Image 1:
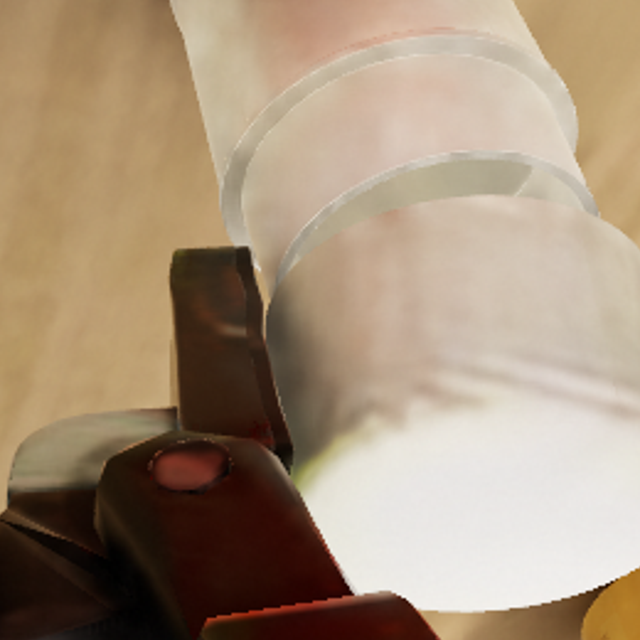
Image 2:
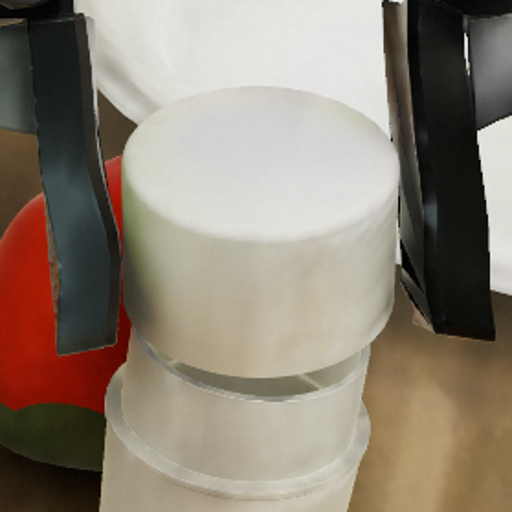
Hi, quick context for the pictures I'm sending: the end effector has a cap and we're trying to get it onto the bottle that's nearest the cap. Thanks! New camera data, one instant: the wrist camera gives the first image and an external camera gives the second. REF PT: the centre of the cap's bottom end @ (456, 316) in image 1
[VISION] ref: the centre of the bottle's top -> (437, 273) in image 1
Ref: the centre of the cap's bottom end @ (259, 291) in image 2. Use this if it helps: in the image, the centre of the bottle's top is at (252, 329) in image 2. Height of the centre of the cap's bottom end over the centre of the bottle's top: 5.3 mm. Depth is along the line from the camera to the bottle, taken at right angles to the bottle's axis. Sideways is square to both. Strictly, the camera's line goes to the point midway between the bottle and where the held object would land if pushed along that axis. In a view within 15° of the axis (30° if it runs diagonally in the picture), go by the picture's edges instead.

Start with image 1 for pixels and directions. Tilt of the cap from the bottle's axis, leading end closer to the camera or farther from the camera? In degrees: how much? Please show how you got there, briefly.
If it were straight, the cap would be seen about 53° from end-on
It's seen about 56° from end-on
Its back end leans 56 - 53 = 3° farther from the camera, so its leading end points closer to the camera
Answer: 3° closer
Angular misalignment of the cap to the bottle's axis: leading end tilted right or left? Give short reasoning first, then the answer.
Leading end at (456, 316)
20 mm back along its center line: (493, 524)
If it were straight, that would be at (529, 510)
The difference has a component of 38.7 px left
At about 12.94 px/mm, that's 38.7 / 12.94 = 3.0 mm
Its back end leans asin(3.0 / 20) = 9° that way, so its leading end points right
Answer: Right
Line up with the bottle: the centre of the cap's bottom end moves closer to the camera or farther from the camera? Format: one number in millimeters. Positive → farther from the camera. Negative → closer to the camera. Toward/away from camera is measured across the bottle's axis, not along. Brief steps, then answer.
Image 1: leading end at (456, 316), bottle at (437, 273)
Image 2: leading end at (259, 291), bottle at (252, 329)
Let g be the gap along the axis, d the offset away from image 1's camera, and s the offset to the right in image 1
s ≈ 0.3 mm
In image 1 it looks 4.0 mm out along the axis: 0.78 g + 0.62 d = 4.0
In image 2 it looks 4.7 mm out along the axis: 0.84 g - 0.46 d + 0.28 s = 4.7
Solving: g = 5.3 mm, d = -0.3 mm
Answer: 0.3
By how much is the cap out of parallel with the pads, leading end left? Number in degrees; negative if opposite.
1
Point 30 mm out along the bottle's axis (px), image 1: (545, 565)
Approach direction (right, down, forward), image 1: [-0.13, -0.69, 0.72]
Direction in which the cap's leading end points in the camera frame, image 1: [0.00, -0.75, 0.66]
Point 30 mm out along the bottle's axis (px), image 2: (286, 110)
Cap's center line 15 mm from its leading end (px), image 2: (260, 188)
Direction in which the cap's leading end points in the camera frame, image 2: [-0.07, 0.79, 0.61]
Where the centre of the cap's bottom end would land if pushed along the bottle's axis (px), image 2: (253, 327)
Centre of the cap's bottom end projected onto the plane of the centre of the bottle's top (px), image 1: (439, 270)
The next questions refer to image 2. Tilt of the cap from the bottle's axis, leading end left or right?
Right
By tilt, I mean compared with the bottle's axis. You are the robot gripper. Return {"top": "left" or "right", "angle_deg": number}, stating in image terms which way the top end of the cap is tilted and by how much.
{"top": "left", "angle_deg": 6}
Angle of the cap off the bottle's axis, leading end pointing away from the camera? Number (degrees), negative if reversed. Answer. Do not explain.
6
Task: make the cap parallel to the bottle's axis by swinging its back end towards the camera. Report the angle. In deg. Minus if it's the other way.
-6
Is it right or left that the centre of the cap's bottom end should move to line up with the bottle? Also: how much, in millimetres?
0.1 mm left
